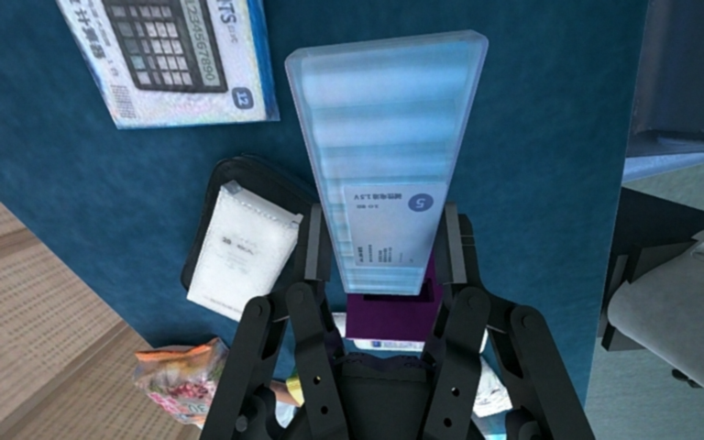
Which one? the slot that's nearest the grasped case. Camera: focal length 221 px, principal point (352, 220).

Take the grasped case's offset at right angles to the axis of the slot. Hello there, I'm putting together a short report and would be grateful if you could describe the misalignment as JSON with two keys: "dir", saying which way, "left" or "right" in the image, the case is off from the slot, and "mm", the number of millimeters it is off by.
{"dir": "left", "mm": 14}

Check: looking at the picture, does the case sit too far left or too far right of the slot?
Too far left

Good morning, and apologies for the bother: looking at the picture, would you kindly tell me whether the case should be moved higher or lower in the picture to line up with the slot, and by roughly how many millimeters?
Higher, by 1 mm

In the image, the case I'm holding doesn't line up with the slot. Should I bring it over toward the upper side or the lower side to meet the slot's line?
upper

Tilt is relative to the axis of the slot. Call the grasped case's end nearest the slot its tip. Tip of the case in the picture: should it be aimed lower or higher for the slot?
higher

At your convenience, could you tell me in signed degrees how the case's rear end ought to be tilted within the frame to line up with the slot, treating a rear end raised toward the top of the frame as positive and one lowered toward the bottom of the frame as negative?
-13°

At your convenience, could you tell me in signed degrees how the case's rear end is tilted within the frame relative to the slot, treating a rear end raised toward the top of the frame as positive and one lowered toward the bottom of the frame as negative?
+13°
